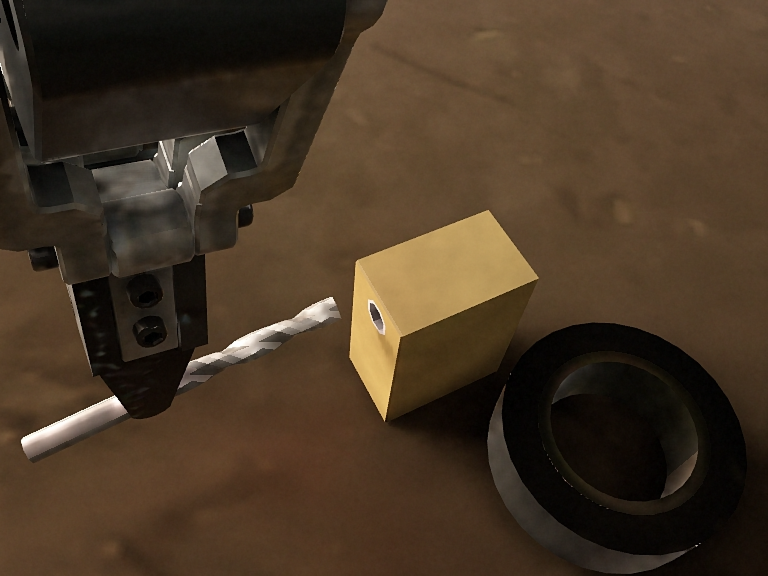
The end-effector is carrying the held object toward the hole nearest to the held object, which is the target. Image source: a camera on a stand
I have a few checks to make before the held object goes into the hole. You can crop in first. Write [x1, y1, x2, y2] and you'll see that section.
[200, 170, 440, 410]
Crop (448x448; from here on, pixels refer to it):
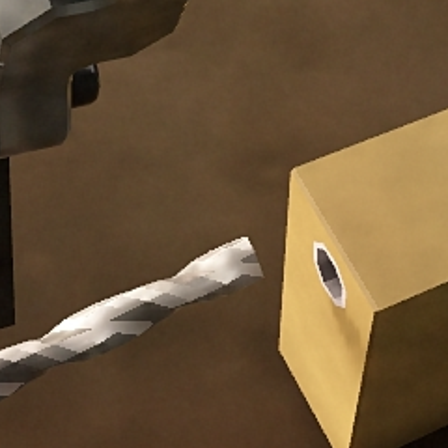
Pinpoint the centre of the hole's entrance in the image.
(329, 274)
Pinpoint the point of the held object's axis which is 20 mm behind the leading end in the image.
(105, 325)
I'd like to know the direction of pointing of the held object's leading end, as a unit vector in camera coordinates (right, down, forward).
[0.88, -0.41, 0.23]
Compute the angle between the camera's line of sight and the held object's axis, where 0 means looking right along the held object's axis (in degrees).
81.0
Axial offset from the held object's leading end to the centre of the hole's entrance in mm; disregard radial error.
6.9 mm
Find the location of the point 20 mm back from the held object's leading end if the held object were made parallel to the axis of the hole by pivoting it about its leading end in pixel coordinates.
(103, 317)
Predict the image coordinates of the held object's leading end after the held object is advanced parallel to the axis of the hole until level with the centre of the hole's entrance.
(303, 237)
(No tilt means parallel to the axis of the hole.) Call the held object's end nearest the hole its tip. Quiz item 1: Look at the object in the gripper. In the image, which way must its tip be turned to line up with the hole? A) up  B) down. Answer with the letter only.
B
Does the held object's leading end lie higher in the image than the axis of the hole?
yes
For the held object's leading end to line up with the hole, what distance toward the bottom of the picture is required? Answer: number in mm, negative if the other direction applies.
5.5
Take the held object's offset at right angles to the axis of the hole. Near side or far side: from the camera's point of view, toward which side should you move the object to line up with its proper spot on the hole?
Near side
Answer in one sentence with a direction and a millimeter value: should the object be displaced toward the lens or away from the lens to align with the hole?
It should be displaced 4.2 mm toward the lens.
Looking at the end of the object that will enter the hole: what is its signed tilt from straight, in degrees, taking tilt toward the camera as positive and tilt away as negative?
4.7°
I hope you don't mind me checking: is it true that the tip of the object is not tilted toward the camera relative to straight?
No
